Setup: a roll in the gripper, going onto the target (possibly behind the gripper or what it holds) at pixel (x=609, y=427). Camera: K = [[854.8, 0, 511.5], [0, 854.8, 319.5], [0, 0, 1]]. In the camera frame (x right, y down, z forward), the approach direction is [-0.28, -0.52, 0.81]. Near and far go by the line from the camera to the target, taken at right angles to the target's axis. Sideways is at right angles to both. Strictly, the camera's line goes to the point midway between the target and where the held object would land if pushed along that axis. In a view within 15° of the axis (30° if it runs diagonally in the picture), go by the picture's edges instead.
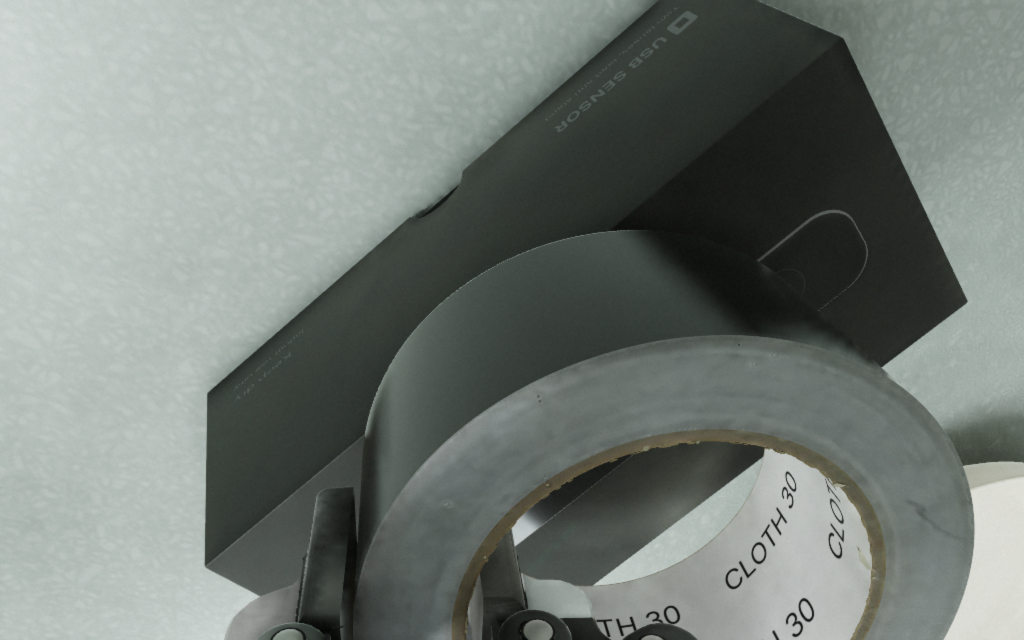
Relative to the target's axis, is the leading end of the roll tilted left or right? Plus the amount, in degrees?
right, 5°
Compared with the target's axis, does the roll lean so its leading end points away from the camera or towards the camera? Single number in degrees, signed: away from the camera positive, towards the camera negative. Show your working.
If it were straight, the roll would be seen about 47° from end-on
It's seen about 37° from end-on
Its rear end leans 47 - 37 = 10° towards the camera, so its leading end points away from the camera
=> 10
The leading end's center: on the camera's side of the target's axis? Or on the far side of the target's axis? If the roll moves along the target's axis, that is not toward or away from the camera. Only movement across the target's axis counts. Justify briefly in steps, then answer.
Leading end at (610, 461), target at (609, 427)
Gap along the axis ≈ 25.9 mm
Pushed straight on, it lands at (573, 396)
Its miss has a component of 44.4 px towards the camera
Scale that way ≈ 2.72 px/mm
Offset = 44.4 / 2.72 = 16.3 mm
=> camera's side
